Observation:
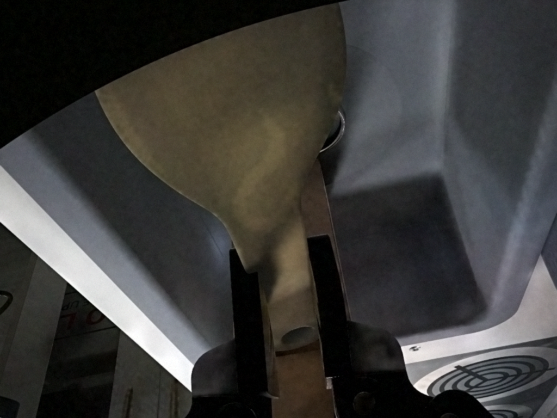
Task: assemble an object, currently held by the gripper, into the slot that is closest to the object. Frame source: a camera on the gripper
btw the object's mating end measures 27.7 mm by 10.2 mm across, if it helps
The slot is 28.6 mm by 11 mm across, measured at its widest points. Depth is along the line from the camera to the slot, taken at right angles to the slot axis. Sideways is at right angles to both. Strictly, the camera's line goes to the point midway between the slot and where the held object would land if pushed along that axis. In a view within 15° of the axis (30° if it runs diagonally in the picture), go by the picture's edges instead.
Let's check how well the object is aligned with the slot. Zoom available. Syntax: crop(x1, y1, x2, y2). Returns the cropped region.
crop(140, 138, 420, 418)
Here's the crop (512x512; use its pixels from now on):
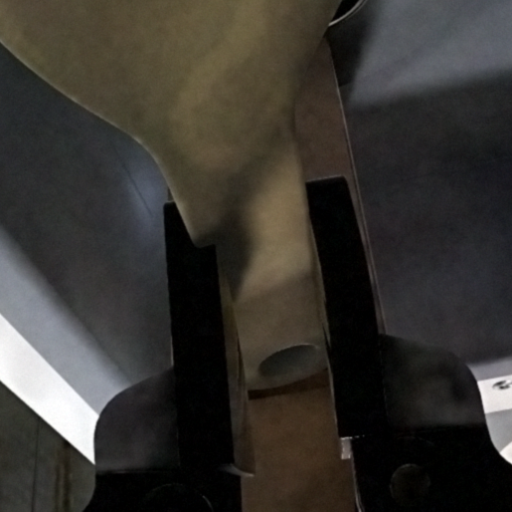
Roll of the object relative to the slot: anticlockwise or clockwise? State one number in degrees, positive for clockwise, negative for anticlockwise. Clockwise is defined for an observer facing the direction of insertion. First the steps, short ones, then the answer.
Across its leading end, its midline runs from (262, 370) to (315, 352)
Matched to the slot, that would run from (261, 365) to (316, 357)
So it's rolled about 11° anticlockwise
So: -11
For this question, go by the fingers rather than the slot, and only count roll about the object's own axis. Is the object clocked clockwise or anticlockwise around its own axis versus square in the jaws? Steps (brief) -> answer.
Across its leading end, its midline runs from (262, 370) to (315, 352)
Square in the fingers, that would run from (261, 365) to (316, 357)
So it's rolled about 10° anticlockwise
So: Anticlockwise
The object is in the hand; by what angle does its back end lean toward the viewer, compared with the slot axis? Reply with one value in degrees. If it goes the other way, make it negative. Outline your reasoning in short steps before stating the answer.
Leading end at (289, 361)
50 mm back along its center line: (262, 262)
If it were straight, that would be at (235, 243)
The difference has a component of 27.8 px toward the viewer
At about 4.95 px/mm, that's 27.8 / 4.95 = 5.6 mm
Its back end leans asin(5.6 / 50) = 6° that way, so its leading end points away from the viewer
So: 6
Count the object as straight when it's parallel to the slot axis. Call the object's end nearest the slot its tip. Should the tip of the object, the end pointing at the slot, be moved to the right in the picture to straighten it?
Yes
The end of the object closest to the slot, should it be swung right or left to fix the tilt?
It should be swung right.
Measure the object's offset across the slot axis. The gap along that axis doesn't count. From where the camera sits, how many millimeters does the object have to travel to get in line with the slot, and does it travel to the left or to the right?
3.5 mm, to the left
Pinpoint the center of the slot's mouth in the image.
(276, 371)
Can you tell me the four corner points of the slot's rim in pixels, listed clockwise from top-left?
(212, 359), (336, 337), (343, 384), (215, 406)
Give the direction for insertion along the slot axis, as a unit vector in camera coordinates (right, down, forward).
[0.22, 0.61, 0.76]
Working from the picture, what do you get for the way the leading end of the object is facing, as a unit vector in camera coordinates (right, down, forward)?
[0.12, 0.56, 0.82]
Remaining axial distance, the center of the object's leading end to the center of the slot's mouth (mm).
4.0 mm
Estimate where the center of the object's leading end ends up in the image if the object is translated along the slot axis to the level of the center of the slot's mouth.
(292, 368)
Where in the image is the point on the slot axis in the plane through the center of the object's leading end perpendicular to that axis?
(272, 363)
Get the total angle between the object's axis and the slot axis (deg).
7
